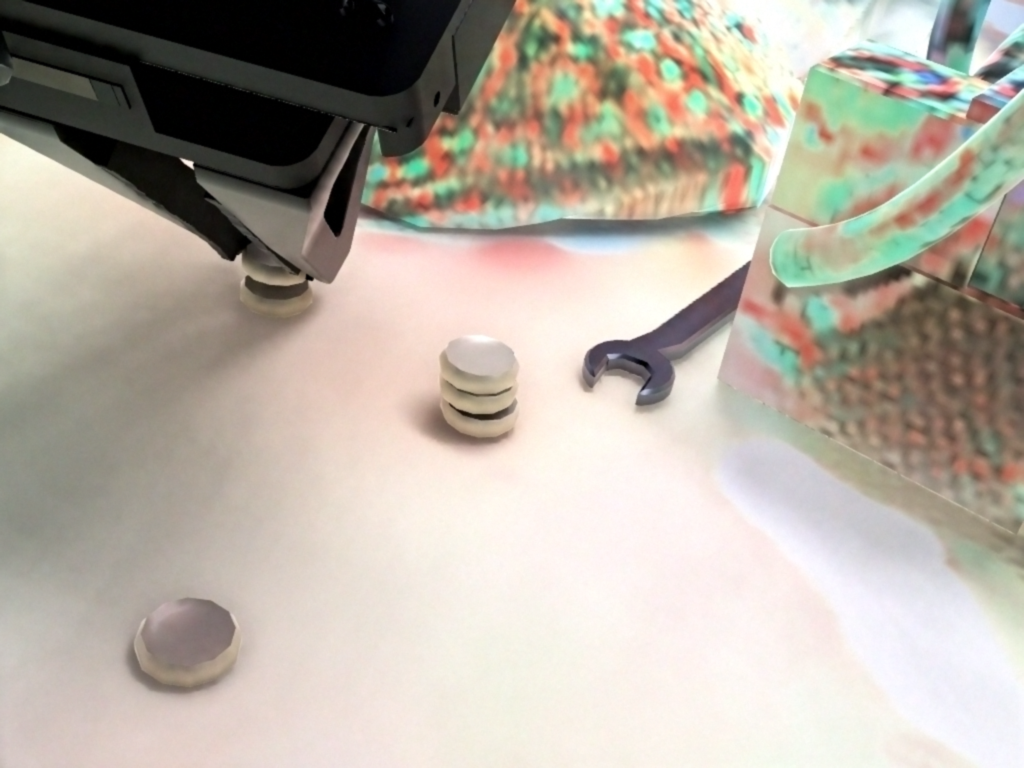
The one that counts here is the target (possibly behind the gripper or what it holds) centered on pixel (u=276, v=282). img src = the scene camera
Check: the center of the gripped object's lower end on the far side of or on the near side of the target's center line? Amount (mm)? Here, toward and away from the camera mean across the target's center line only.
0.2 mm to the far side

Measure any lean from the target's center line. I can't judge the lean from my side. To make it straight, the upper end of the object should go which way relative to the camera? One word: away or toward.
toward

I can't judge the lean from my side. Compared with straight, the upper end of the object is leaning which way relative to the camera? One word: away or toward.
away

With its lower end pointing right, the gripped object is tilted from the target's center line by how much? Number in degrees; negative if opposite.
-1

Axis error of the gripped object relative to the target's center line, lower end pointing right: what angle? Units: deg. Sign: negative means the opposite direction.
-1

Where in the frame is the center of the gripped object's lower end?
[277, 269]

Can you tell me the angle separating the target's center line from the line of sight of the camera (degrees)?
58

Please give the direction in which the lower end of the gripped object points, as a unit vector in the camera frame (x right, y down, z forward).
[-0.16, 0.84, 0.52]

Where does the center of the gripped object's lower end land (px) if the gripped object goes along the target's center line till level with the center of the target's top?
[277, 282]

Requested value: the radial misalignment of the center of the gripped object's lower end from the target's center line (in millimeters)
0.2
